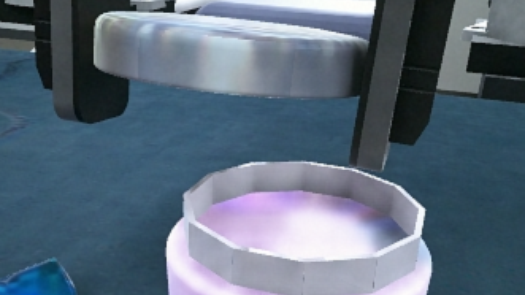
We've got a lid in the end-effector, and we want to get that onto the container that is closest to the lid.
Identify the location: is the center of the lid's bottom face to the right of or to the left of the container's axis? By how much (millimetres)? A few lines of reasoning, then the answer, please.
Lower end at [234, 75], container at [303, 201]
Gap along the axis ≈ 25.1 mm
Pushed straight on, it lands at [232, 180]
Its miss has a component of 72.7 px left
Scale that way ≈ 4.29 px/mm
Offset = 72.7 / 4.29 = 16.9 mm
Answer: 16.9 mm left
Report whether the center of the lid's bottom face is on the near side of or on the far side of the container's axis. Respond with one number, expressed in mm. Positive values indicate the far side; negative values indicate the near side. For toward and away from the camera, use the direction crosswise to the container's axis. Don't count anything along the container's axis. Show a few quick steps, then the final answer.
Lower end at [234, 75], container at [303, 201]
Gap along the axis ≈ 25.1 mm
Pushed straight on, it lands at [232, 180]
Its miss has a component of 18.1 px to the far side
Scale that way ≈ 1.65 px/mm
Offset = 18.1 / 1.65 = 11.0 mm
Answer: +11.0
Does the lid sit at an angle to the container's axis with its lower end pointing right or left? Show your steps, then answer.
Lower end at [234, 75]
10 mm back along its center line: [237, 28]
If it were straight, that would be at [235, 29]
The difference has a component of 2.5 px right
At about 4.62 px/mm, that's 2.5 / 4.62 = 0.5 mm
Its tail end leans asin(0.5 / 10) = 3° that way, so its lower end points left
Answer: Left
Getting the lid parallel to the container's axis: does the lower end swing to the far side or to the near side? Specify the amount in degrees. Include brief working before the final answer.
If it were straight, the lid would be seen about 78° from end-on
It's seen about 84° from end-on
Its tail end leans 84 - 78 = 6° to the far side, so its lower end points to the near side
Answer: 6 deg to the far side
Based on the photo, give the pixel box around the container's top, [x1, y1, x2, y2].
[183, 161, 424, 261]
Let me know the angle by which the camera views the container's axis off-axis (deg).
66
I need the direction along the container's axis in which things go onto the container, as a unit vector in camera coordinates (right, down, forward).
[-0.05, 0.91, 0.42]
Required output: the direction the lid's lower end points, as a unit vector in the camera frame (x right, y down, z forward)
[-0.10, 0.94, 0.33]
